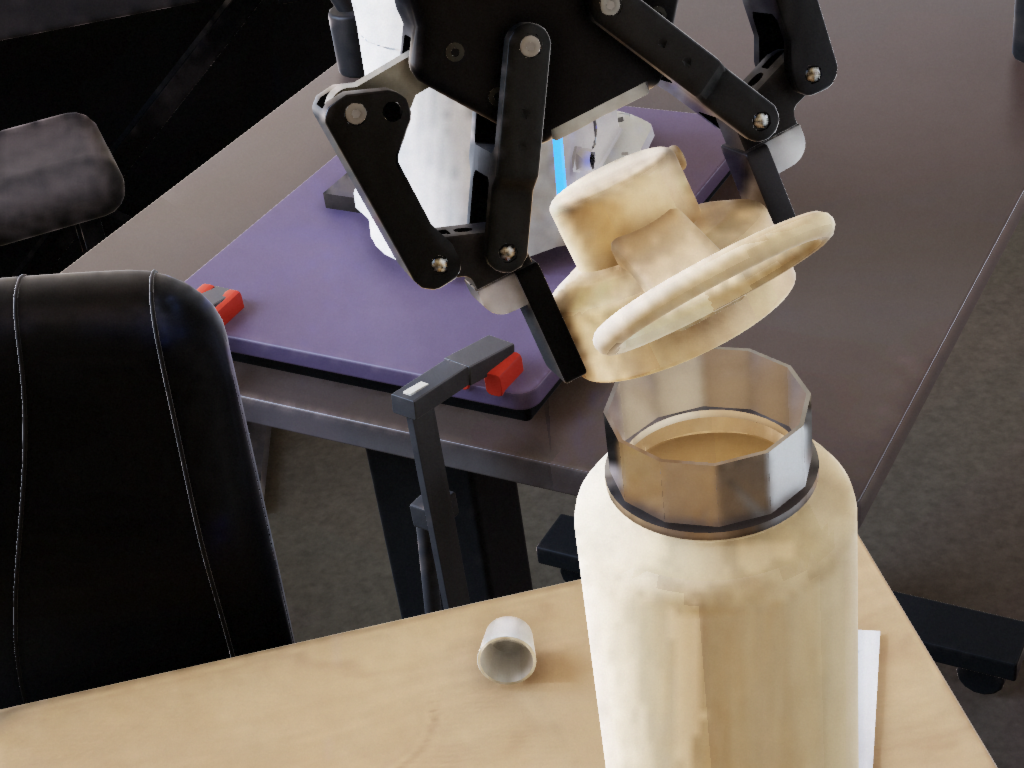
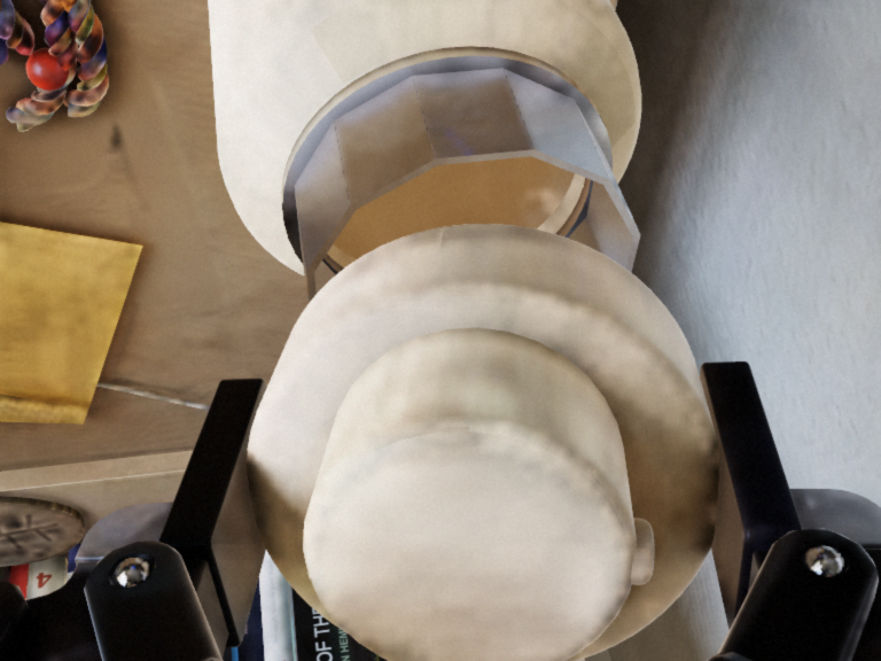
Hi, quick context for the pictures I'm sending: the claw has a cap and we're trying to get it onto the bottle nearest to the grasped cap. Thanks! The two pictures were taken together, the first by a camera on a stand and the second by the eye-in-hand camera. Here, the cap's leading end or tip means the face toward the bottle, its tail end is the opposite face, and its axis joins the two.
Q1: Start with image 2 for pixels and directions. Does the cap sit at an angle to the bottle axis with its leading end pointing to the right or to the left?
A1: right

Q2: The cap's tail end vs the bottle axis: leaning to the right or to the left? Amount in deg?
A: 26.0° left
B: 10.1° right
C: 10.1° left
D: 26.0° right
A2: C

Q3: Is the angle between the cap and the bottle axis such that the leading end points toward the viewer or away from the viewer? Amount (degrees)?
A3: away, 23.1°

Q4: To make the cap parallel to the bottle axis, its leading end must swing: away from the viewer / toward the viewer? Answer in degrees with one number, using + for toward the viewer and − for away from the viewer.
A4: 23.1

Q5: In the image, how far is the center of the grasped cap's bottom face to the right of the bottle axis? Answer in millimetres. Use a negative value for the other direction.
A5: -4

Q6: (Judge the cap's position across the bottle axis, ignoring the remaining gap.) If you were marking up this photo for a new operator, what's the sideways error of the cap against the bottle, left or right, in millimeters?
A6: Left, 4 mm
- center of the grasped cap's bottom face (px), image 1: (686, 324)
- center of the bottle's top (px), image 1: (706, 403)
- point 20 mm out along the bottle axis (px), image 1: (702, 349)
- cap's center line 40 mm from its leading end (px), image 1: (630, 204)
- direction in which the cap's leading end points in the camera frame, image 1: [0.44, 0.86, 0.26]
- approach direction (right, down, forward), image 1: [0.12, 0.82, 0.56]
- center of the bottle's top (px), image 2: (473, 284)
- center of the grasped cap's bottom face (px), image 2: (486, 416)
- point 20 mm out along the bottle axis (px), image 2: (497, 365)
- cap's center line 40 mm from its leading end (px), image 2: (474, 583)
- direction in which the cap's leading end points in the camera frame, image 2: [0.08, -0.48, 0.87]
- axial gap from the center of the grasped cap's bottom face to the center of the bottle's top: 30 mm
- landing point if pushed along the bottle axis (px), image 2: (451, 287)
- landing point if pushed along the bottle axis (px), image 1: (693, 406)
